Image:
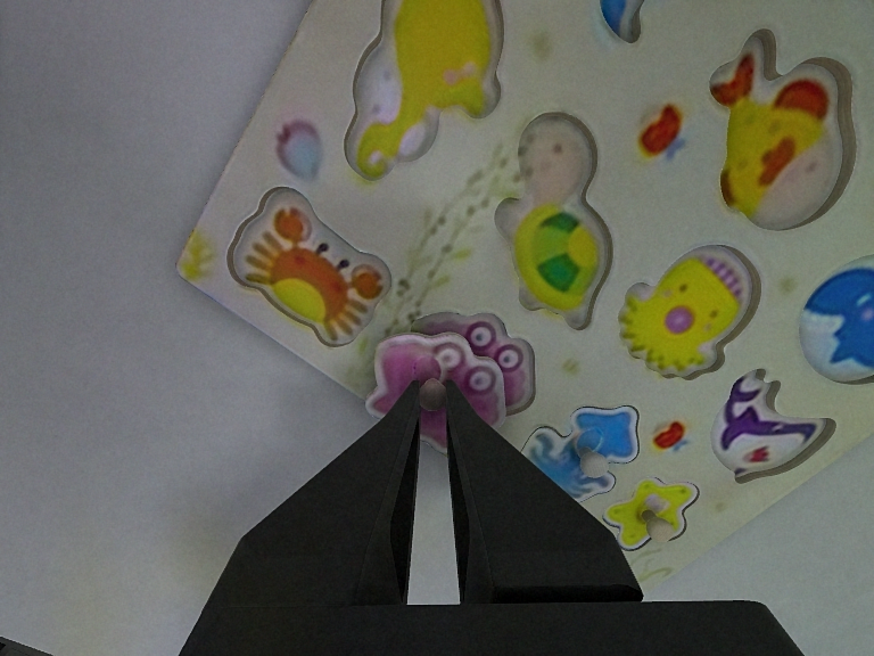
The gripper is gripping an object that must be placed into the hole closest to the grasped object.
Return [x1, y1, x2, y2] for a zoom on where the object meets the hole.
[210, 130, 610, 530]
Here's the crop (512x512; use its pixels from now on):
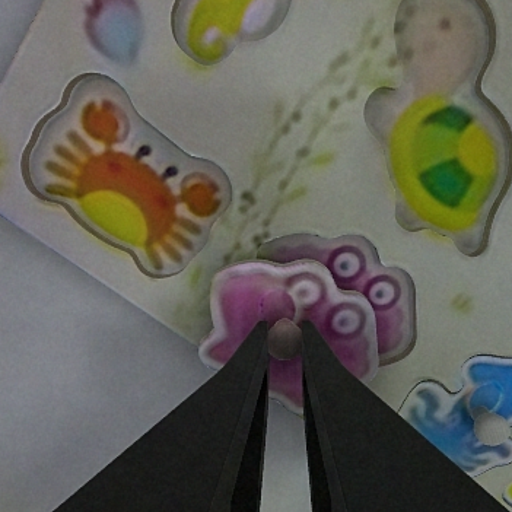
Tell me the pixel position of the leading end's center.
(290, 332)
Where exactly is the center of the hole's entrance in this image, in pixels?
(333, 308)
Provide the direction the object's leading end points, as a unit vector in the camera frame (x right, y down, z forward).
[-0.03, -0.29, 0.96]
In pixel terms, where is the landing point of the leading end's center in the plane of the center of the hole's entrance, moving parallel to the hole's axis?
(290, 327)
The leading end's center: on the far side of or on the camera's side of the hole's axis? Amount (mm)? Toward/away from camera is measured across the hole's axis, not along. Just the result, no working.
far side, 4.3 mm
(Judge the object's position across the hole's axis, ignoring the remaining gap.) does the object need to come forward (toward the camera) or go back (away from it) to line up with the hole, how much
forward, 4.3 mm
